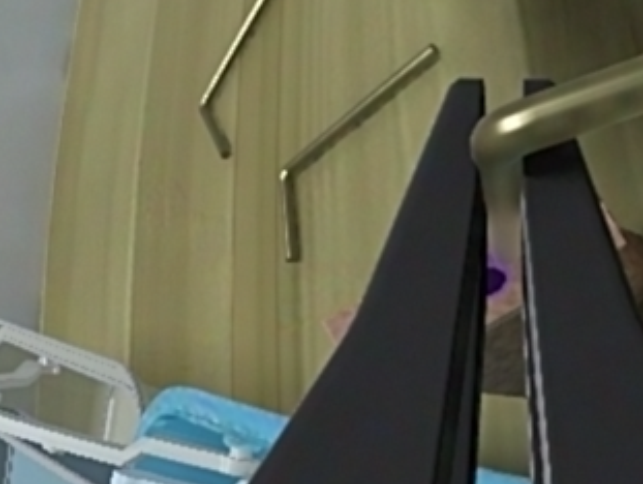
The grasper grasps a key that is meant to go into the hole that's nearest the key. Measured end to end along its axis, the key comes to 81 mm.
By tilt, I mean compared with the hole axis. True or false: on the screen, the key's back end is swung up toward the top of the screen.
True

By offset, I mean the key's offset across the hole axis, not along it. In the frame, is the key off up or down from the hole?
up

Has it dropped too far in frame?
No

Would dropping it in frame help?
Yes

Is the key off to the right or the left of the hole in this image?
The right

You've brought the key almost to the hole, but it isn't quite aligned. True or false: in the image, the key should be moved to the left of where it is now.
True
